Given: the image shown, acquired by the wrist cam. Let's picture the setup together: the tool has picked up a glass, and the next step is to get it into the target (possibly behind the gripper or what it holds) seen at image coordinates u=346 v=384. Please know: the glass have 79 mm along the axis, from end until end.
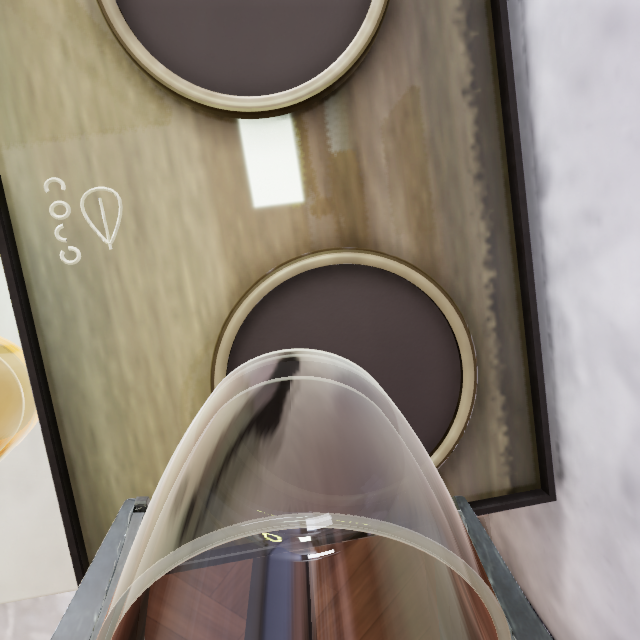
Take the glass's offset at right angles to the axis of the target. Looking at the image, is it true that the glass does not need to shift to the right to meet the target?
No
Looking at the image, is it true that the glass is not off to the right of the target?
Yes
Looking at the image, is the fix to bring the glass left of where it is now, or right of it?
The fix is to bring it right.
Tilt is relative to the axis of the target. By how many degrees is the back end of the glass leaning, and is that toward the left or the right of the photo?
2°, toward the left.
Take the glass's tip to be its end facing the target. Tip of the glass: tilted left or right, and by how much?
Right by 2°
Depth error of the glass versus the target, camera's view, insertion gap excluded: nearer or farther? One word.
farther
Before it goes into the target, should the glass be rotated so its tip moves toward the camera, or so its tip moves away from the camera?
It should be rotated so its tip moves away from the camera.
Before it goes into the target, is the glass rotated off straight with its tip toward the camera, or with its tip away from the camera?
It's rotated with its tip toward the camera.
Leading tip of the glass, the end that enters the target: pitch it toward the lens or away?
Away
